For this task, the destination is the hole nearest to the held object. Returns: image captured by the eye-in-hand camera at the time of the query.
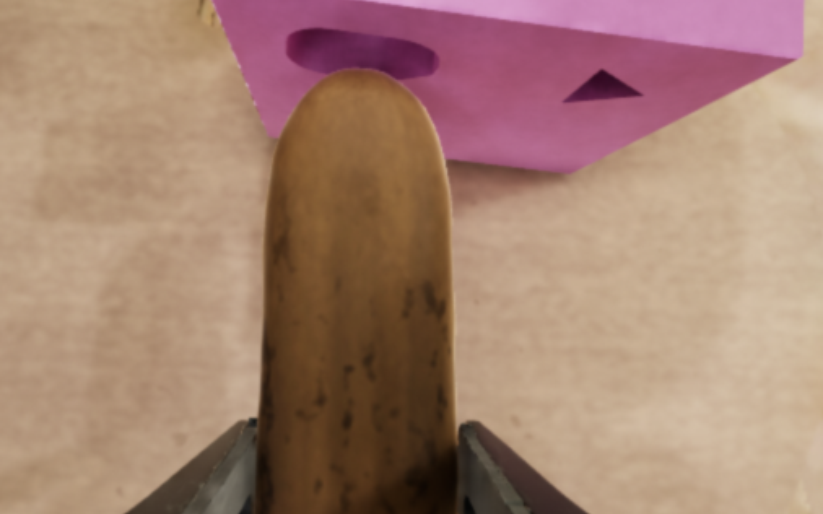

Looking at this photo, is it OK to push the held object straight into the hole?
Not yet. Swing the held object's back end 6 degrees left, pivoting on its leading end. Then guide it straight in.
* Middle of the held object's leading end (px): [360, 72]
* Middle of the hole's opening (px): [361, 58]
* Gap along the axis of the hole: 3.0 mm
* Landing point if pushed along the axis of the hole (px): [361, 59]
